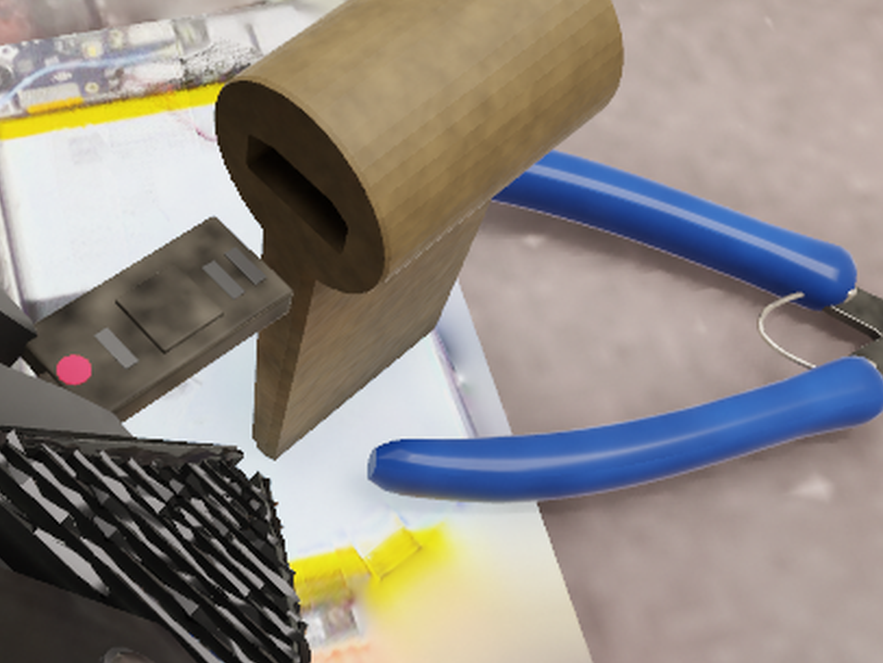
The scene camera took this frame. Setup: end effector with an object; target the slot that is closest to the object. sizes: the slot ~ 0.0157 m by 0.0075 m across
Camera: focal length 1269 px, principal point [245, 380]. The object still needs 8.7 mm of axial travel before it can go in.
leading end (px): [252, 261]
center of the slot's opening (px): [295, 191]
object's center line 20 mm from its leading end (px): [103, 356]
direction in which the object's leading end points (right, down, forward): [0.75, -0.52, 0.42]
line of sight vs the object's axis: 62°
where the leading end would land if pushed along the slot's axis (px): [312, 216]

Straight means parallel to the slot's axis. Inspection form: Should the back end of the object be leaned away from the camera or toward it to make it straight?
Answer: The back end should be leaned 6° away from the camera.

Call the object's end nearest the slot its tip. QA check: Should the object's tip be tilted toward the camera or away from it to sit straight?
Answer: The tip should be tilted 6° toward the camera.

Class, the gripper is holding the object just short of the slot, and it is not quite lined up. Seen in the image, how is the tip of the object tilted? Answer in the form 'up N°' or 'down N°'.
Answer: down 4°
